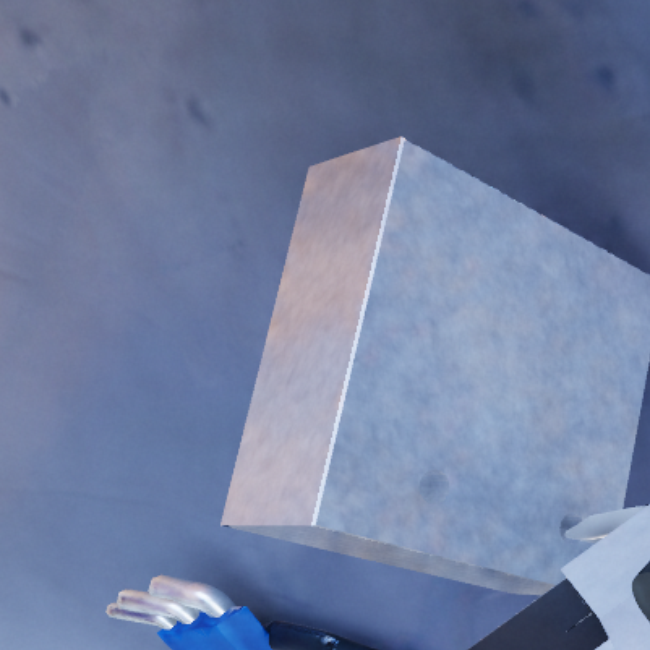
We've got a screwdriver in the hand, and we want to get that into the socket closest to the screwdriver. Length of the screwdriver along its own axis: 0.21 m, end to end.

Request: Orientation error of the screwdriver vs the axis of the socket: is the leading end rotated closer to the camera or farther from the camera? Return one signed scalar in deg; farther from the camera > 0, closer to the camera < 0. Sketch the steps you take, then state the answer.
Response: Leading end at (567,534)
10 mm back along its center line: (602,529)
If it were straight, that would be at (600,534)
The difference has a component of 2.1 px farther from the camera
At about 3.73 px/mm, that's 2.1 / 3.73 = 0.6 mm
Its back end leans asin(0.6 / 10) = 3° that way, so its leading end points closer to the camera
=> -3

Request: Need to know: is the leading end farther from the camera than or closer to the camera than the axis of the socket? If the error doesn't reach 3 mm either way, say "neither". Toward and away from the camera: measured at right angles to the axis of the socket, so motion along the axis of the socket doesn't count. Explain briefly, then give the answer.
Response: Leading end at (567,534), socket at (572,528)
Gap along the axis ≈ 7.7 mm
Pushed straight in, it lands at (542,534)
Its miss has a component of 29.2 px closer to the camera
Scale that way ≈ 3.67 px/mm
Offset = 29.2 / 3.67 = 8.0 mm
=> closer

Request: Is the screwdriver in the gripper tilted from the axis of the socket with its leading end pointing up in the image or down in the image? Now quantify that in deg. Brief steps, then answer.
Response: Leading end at (567,534)
10 mm back along its center line: (602,529)
If it were straight, that would be at (600,534)
The difference has a component of 5.6 px up in the image
At about 4.95 px/mm, that's 5.6 / 4.95 = 1.1 mm
Its back end leans asin(1.1 / 10) = 6° that way, so its leading end points down in the image
=> 6° down

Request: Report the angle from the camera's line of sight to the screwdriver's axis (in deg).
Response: 44

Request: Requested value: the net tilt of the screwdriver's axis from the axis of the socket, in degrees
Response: 7
